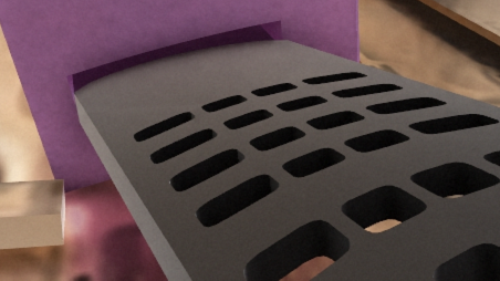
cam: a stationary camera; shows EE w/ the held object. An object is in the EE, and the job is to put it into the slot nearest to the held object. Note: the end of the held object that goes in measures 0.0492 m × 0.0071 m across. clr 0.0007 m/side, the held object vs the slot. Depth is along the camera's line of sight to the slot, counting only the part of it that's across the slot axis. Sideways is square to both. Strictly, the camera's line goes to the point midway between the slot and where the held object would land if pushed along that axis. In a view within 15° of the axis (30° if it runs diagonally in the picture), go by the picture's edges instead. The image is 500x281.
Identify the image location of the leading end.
(177, 69)
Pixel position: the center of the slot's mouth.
(179, 60)
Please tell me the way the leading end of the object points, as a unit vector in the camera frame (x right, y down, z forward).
[-0.38, -0.17, 0.91]
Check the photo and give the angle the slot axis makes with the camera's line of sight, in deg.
28.3
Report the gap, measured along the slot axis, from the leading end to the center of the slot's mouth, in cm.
0.23
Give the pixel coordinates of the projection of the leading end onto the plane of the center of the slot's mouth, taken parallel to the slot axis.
(175, 65)
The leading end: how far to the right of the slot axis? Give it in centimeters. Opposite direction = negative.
-0.14
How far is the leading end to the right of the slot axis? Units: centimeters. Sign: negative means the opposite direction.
-0.14
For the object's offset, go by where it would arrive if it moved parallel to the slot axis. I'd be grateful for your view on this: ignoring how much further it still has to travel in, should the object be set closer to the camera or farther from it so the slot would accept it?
closer
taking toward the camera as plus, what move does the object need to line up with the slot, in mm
+0.6 mm
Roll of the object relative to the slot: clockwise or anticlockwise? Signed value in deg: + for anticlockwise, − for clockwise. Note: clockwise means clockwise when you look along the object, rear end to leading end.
-5.0
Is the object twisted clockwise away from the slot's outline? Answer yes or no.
Yes
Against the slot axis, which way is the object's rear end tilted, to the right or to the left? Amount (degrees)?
12.0 deg right
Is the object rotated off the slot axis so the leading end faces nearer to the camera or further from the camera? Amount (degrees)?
8.2 deg further
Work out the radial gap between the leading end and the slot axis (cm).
0.15
